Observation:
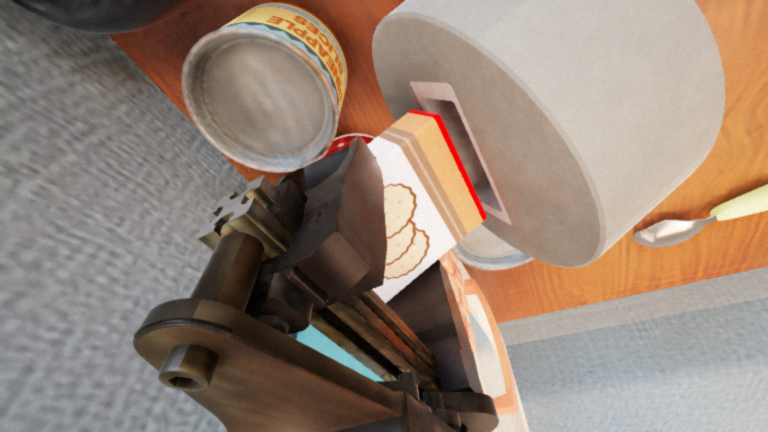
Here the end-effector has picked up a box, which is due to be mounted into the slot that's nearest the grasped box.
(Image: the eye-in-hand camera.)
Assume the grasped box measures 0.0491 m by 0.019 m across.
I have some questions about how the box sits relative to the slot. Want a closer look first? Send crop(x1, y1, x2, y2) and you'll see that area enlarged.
crop(360, 30, 590, 260)
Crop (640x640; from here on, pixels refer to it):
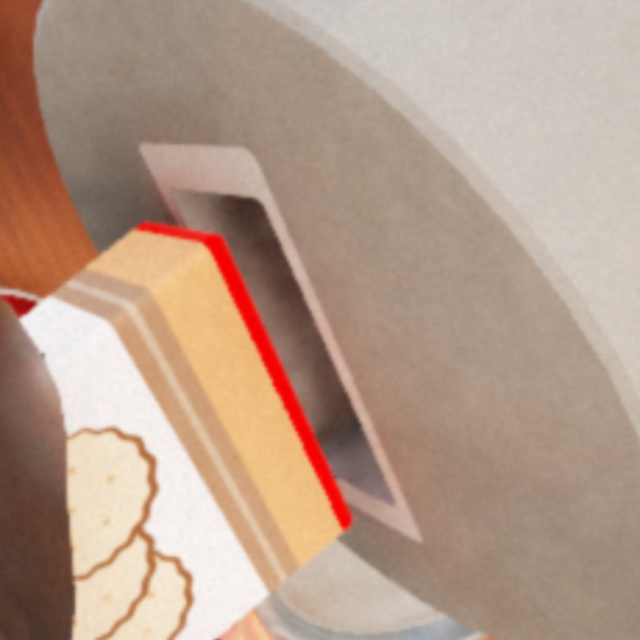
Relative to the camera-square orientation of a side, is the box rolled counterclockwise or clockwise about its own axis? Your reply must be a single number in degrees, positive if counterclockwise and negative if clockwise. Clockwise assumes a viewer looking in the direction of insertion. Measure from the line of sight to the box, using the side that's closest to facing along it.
-36
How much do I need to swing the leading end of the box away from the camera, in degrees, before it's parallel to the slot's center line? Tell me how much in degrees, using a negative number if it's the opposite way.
-1
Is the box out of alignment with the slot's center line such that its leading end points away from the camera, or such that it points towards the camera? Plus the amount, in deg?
away, 1 degree
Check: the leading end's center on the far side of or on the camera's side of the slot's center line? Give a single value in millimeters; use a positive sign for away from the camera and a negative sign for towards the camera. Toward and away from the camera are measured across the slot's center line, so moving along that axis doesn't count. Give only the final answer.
6
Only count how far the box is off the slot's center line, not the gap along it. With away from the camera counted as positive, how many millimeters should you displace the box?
-6 mm
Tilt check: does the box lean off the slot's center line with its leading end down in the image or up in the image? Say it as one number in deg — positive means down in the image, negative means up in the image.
1
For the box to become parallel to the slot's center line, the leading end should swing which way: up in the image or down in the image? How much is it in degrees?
up, 1 degree
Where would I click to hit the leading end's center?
(257, 377)
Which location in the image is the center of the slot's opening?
(289, 357)
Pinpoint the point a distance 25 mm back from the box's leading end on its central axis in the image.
(111, 496)
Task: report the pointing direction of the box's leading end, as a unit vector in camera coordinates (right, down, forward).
[0.77, -0.63, 0.07]
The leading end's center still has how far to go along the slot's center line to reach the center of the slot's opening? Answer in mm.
3 mm
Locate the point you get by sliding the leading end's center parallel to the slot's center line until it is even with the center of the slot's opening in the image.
(273, 363)
